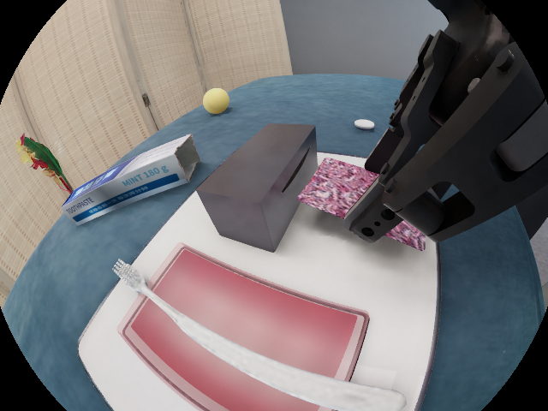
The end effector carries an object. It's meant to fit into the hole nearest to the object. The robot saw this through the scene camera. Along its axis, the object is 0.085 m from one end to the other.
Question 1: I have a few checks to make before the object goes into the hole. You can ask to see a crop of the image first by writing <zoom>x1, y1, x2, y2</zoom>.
<zoom>280, 120, 420, 260</zoom>
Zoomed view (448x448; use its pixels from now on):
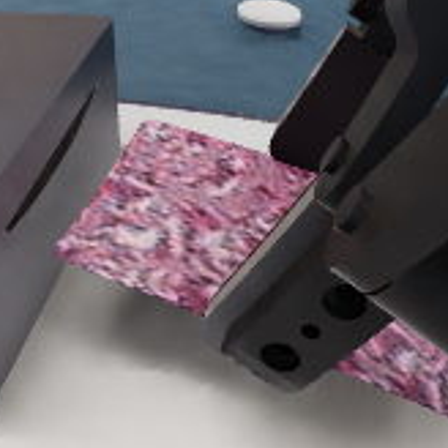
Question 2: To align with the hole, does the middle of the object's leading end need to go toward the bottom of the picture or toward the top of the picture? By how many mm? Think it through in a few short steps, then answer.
Leading end at (102, 180), hole at (58, 154)
Gap along the axis ≈ 9.9 mm
Pushed straight in, it lands at (60, 174)
Its miss has a component of 18.9 px toward the bottom of the picture
Scale that way ≈ 4.51 px/mm
Offset = 18.9 / 4.51 = 4.2 mm
Answer: 4.2 mm up
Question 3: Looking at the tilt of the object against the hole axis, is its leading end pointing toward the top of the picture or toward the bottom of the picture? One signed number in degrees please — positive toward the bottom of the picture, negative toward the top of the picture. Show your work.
Leading end at (102, 180)
30 mm back along its center line: (233, 225)
If it were straight, that would be at (239, 201)
The difference has a component of 24.0 px toward the bottom of the picture
At about 4.81 px/mm, that's 24.0 / 4.81 = 5.0 mm
Its tail end leans asin(5.0 / 30) = 10° that way, so its leading end points toward the top of the picture
Answer: -10
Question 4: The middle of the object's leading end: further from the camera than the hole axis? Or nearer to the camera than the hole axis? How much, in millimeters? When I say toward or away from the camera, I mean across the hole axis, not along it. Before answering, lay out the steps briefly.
Leading end at (102, 180), hole at (58, 154)
Gap along the axis ≈ 9.9 mm
Pushed straight in, it lands at (60, 174)
Its miss has a component of 4.1 px further from the camera
Scale that way ≈ 1.47 px/mm
Offset = 4.1 / 1.47 = 2.8 mm
Answer: 2.8 mm further
